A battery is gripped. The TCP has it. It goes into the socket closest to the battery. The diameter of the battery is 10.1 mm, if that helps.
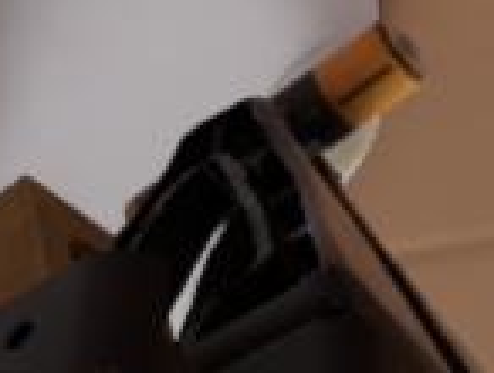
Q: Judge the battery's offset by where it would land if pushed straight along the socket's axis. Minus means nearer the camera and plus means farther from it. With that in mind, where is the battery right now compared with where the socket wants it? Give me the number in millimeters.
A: -3 mm

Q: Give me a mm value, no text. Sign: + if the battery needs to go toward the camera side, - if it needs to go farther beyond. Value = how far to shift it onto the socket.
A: -3
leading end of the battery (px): (146,234)
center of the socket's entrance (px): (94,270)
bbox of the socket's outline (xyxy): [68, 237, 119, 302]
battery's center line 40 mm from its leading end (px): (381,64)
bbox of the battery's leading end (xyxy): [121, 202, 170, 265]
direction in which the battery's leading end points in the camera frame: [-0.76, 0.57, 0.30]
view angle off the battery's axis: 69°
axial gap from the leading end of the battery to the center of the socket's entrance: 11 mm
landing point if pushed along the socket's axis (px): (88,276)
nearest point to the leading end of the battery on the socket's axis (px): (151,228)
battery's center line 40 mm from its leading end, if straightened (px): (381,63)
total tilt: 0°
